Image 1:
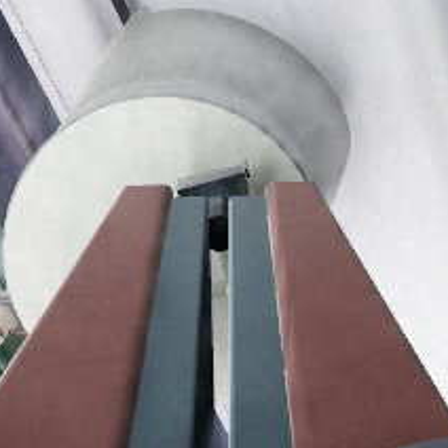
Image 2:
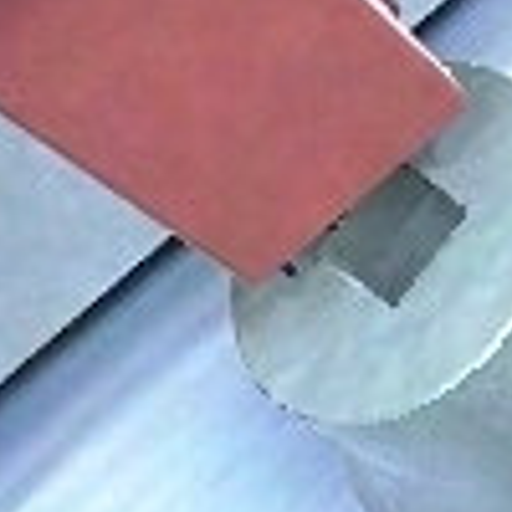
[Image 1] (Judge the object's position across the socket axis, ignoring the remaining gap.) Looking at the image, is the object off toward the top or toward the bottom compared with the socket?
It's off toward the top of the image.
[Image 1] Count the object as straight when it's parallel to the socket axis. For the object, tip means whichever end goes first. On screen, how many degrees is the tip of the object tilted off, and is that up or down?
6°, up
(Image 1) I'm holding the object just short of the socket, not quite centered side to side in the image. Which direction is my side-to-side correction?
Leftward.
